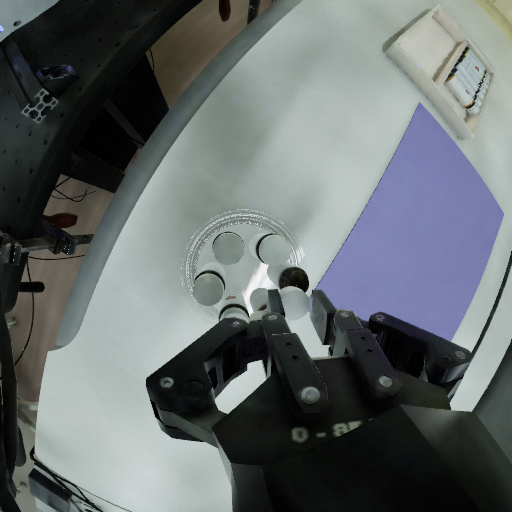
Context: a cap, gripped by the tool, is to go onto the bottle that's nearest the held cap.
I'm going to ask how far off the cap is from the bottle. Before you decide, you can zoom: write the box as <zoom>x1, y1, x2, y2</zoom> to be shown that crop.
<zoom>240, 240, 340, 340</zoom>
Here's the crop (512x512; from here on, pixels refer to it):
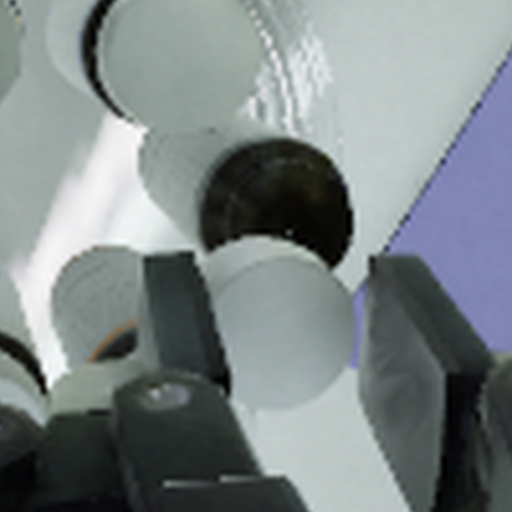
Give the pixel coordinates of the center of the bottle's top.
(294,228)
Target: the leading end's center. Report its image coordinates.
(253,309)
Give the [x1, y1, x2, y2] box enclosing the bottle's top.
[233, 166, 354, 289]
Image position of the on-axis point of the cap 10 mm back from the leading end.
(273,328)
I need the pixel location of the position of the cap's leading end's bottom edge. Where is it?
(251,380)
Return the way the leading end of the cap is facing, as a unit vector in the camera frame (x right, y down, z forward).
[-0.12, -0.09, 0.99]
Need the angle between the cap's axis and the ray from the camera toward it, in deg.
21°
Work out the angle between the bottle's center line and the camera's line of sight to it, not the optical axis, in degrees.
20°
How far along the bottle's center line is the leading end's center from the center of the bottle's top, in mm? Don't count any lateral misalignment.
8.0 mm
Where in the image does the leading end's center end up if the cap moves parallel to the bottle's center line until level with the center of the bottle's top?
(240,295)
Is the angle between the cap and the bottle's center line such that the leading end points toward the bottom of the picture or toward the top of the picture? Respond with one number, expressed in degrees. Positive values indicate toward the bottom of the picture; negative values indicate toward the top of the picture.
0
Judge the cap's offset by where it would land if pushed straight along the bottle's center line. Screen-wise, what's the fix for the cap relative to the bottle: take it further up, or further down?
Take it further up on the screen.
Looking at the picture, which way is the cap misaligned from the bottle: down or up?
Down
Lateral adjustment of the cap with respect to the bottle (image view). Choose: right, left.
Right
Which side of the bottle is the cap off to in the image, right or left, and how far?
Left, 7.9 mm
